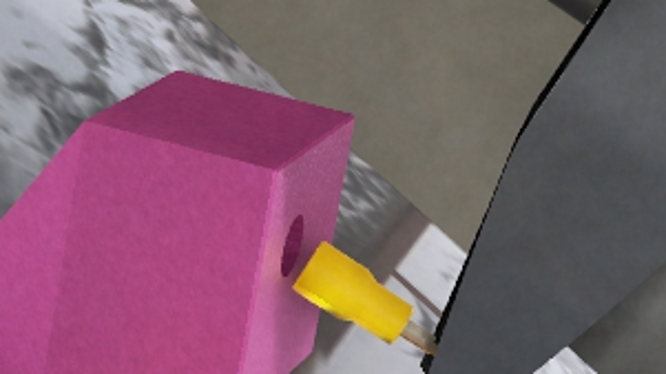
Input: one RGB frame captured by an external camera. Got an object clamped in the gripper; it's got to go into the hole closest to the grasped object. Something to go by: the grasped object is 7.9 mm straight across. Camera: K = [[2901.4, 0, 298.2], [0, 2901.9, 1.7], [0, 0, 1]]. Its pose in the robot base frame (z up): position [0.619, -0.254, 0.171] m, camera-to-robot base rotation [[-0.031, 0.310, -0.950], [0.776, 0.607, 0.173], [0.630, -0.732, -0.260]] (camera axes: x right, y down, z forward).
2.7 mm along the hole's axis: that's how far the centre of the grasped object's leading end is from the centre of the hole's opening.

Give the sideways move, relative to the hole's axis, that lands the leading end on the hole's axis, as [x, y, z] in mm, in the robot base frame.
[-0.7, -0.7, 1.6]
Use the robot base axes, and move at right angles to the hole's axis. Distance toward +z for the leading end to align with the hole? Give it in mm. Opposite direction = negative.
1.6
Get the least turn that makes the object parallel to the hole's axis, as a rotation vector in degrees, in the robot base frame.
[21, -3, -7]
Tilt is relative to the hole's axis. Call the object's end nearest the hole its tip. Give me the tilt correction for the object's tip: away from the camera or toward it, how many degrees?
Away from the camera, 14°
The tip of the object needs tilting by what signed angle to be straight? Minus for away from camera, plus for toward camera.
-14°
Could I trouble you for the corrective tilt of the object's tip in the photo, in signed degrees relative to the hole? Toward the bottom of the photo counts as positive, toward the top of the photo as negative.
+18°
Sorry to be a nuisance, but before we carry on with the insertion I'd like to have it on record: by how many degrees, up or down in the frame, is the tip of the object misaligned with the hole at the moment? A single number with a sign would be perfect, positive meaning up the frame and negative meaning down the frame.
+18°
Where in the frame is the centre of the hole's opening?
(292, 246)
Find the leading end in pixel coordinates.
(307, 264)
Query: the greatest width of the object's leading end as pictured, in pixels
58
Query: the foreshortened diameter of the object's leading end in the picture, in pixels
1
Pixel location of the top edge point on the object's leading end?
(323, 239)
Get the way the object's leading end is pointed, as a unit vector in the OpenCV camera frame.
[-0.84, -0.54, 0.05]
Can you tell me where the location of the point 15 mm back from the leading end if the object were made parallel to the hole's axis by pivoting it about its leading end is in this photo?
(410, 291)
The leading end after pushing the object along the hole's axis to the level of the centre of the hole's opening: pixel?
(288, 259)
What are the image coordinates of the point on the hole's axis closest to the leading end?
(310, 250)
